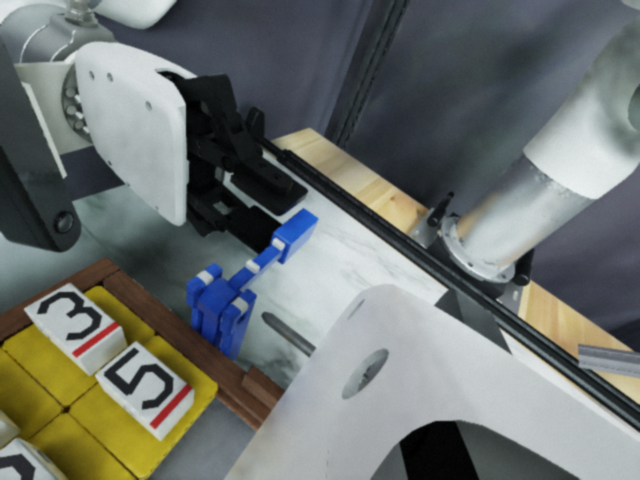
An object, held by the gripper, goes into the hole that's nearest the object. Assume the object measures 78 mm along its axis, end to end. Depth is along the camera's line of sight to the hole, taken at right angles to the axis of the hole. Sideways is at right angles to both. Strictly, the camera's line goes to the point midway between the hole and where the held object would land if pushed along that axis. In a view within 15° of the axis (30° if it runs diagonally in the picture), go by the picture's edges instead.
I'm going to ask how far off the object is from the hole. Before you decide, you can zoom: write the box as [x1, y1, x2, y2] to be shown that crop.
[220, 250, 330, 360]
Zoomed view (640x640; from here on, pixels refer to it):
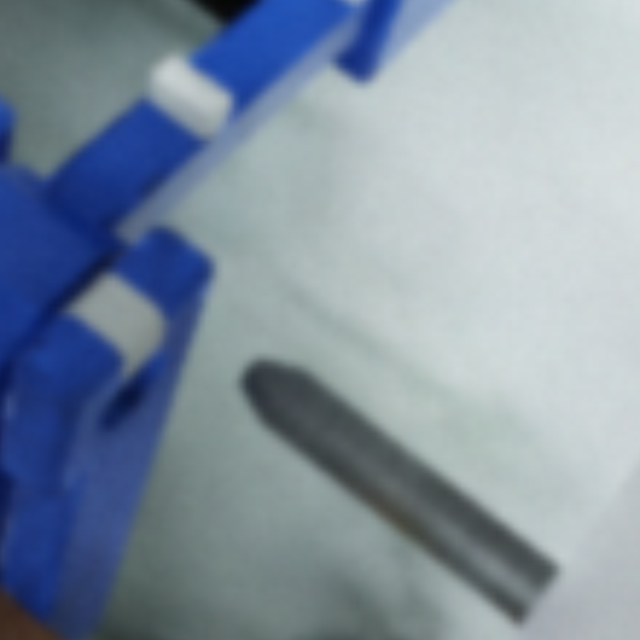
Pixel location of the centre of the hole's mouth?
x=131, y=391
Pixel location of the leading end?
x=248, y=369
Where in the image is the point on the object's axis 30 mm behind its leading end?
x=515, y=577
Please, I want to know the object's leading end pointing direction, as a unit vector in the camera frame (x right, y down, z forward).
[-0.81, -0.57, 0.16]
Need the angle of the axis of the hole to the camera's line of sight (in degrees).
78 degrees
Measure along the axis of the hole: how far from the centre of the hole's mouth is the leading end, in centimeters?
0.63 cm
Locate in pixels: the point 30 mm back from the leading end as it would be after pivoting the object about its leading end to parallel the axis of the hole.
x=514, y=578
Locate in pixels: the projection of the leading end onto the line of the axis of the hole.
x=187, y=435
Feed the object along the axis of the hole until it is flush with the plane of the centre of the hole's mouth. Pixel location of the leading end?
x=194, y=327
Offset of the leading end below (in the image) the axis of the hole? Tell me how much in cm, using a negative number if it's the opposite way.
-0.76
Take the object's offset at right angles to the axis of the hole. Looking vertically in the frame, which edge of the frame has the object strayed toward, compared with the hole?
The top edge
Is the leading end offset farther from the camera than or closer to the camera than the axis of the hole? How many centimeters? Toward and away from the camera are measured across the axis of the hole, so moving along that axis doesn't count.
Hard to tell from this view: somewhere between 0.40 cm closer and 0.70 cm farther. I'd look again from closer, or from another side.
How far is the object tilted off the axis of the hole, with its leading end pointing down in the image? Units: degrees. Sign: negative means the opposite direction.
0
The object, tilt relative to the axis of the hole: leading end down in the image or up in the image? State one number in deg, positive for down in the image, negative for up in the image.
0
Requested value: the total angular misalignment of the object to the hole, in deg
0 degrees
